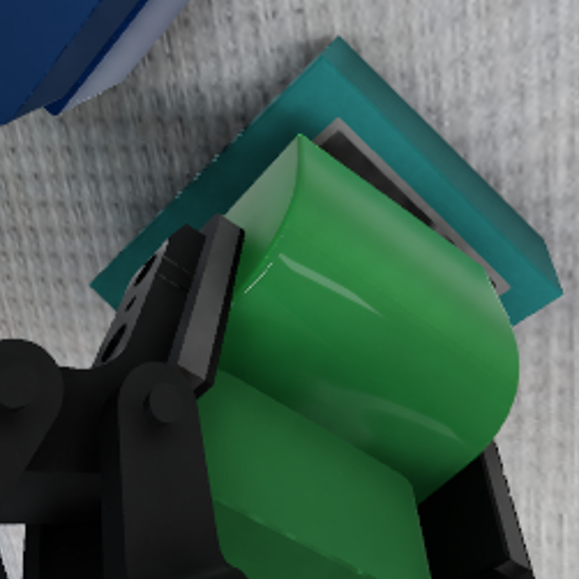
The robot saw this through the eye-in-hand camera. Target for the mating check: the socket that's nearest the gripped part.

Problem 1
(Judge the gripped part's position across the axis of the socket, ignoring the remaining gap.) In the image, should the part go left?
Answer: No

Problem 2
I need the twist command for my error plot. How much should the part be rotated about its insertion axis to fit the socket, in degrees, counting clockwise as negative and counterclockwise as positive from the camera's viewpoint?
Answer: -3.5°

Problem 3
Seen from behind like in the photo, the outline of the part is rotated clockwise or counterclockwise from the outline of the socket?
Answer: counterclockwise

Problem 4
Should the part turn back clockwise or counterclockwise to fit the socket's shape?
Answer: clockwise

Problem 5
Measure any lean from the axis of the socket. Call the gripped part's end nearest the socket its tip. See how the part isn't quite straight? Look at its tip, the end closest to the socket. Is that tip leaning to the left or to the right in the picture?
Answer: Left

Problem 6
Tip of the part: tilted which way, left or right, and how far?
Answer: 14.5° to the left

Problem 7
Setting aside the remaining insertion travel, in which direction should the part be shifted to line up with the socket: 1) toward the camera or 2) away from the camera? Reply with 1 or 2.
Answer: 2

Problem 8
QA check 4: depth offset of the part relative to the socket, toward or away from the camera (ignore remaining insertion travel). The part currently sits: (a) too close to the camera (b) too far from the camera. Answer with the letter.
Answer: a

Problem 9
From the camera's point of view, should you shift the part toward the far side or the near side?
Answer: The far side
